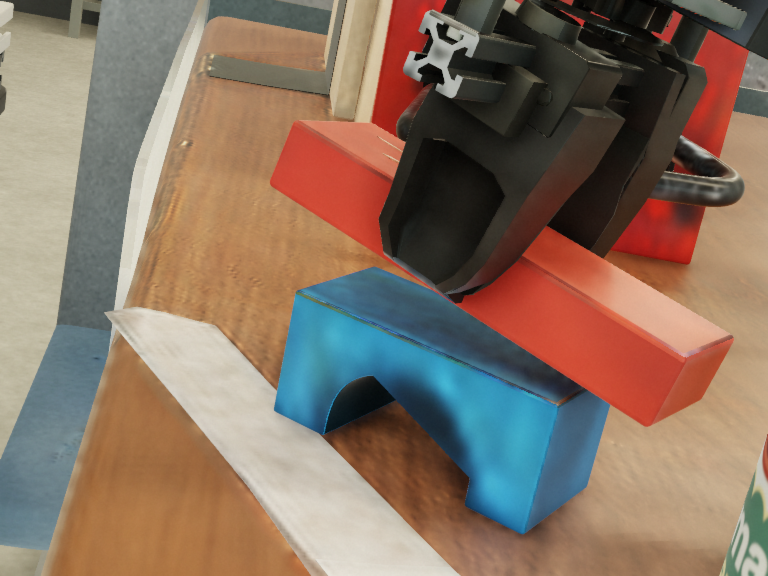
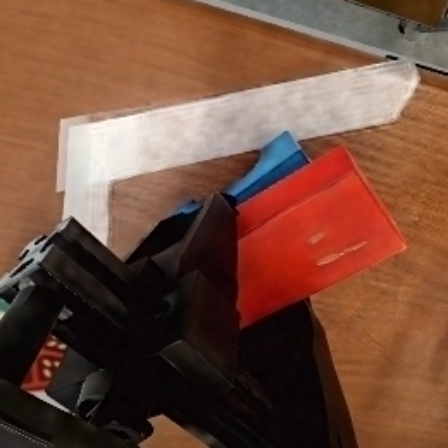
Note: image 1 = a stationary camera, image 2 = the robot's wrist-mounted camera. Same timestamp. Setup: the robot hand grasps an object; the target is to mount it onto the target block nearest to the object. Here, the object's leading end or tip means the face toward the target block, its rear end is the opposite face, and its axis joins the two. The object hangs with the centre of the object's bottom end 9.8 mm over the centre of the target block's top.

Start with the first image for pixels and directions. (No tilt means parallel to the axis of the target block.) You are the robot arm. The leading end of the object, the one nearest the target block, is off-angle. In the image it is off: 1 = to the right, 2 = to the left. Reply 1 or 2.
2
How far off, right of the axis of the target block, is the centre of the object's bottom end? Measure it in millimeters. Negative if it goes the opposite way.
2.2
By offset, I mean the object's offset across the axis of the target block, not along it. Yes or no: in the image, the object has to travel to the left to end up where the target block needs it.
Yes
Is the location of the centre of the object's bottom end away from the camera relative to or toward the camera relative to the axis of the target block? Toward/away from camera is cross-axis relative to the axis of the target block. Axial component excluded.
toward
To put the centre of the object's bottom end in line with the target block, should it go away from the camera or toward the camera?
away
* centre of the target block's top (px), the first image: (457, 327)
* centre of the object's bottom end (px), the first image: (477, 290)
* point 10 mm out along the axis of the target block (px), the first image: (468, 280)
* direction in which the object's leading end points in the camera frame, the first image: [-0.39, 0.86, 0.33]
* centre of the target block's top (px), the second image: (252, 234)
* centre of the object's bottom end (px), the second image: (239, 251)
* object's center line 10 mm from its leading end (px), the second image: (237, 276)
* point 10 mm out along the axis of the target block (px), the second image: (254, 250)
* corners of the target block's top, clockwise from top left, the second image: (152, 254), (300, 147), (349, 214), (208, 312)
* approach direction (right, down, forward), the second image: [-0.08, -0.25, 0.96]
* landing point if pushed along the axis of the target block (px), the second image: (238, 234)
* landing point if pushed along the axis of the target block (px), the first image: (466, 337)
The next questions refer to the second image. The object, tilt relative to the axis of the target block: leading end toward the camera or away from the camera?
toward
